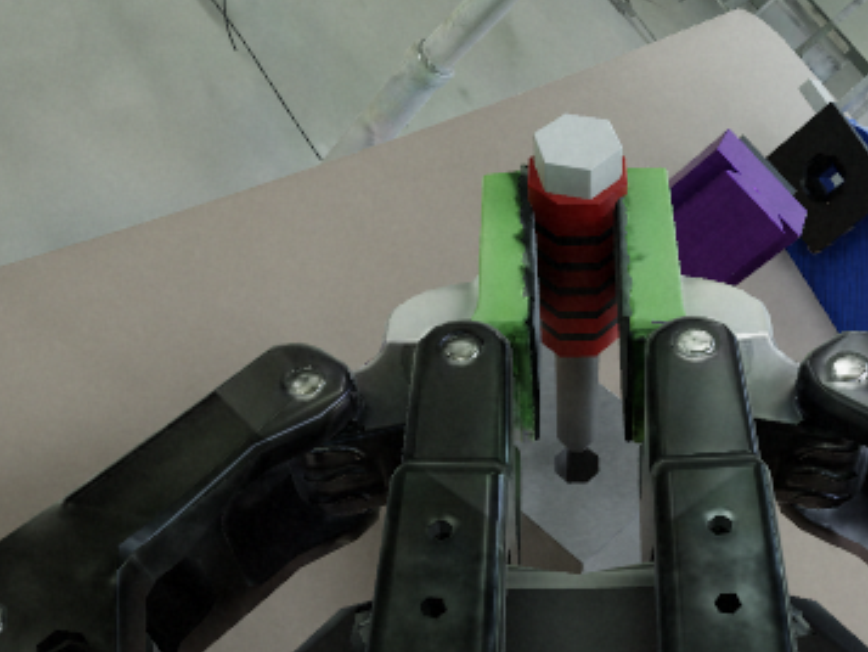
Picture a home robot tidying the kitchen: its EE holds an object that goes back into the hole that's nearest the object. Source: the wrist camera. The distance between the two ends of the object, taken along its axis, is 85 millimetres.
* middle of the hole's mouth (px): [577, 464]
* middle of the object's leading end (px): [576, 443]
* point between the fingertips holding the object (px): [574, 217]
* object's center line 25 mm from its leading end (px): [577, 376]
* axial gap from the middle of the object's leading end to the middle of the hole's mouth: 5.4 mm
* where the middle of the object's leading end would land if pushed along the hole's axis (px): [576, 455]
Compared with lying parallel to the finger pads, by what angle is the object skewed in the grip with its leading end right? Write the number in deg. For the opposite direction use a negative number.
-0.5
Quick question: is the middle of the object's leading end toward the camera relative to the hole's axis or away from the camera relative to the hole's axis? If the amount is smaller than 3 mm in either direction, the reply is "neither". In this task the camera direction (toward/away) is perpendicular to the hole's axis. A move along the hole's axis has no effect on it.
neither
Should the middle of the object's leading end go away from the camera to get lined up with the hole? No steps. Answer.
no
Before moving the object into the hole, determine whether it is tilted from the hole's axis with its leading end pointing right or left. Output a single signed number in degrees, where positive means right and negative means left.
1.3
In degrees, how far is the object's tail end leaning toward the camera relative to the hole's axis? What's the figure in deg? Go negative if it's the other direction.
-2.4
